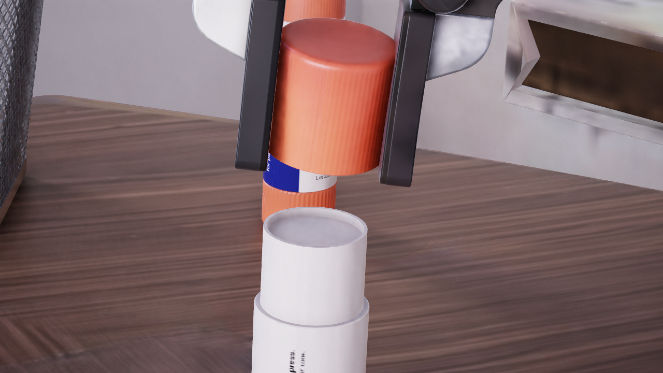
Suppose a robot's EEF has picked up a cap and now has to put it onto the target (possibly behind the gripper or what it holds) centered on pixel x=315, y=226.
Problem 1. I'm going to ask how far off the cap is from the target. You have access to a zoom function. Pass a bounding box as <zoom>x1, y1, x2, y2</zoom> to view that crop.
<zoom>140, 0, 490, 350</zoom>
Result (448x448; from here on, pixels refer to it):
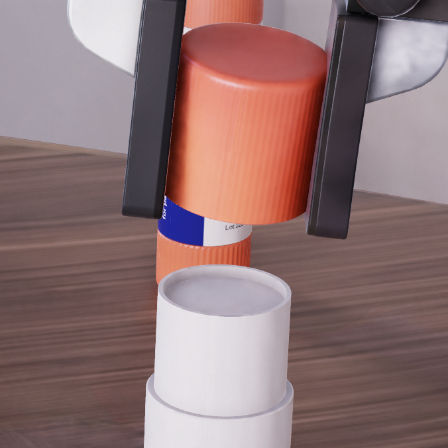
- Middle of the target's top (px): (224, 289)
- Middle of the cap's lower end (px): (234, 188)
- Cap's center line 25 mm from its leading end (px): (255, 54)
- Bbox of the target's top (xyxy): [157, 264, 291, 316]
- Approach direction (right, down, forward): [-0.05, 0.93, 0.37]
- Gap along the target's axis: 22.8 mm
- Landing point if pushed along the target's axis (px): (228, 311)
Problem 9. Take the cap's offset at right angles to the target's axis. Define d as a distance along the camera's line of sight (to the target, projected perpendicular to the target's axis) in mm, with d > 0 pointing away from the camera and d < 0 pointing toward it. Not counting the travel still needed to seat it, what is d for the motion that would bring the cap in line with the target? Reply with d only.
9.5
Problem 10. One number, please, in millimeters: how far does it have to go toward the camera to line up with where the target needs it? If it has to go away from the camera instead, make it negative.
-9.5 mm
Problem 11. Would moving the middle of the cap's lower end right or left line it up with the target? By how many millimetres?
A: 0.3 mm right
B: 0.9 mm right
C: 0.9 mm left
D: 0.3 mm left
C
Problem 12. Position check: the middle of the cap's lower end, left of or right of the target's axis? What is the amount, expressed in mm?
Right, 0.9 mm
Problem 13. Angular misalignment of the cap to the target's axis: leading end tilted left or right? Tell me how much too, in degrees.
Left, 5°
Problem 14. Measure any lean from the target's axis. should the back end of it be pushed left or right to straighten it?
left
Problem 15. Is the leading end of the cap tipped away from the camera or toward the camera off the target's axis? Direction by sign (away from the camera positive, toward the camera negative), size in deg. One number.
5
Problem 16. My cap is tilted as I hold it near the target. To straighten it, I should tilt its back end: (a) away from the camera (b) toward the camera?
a
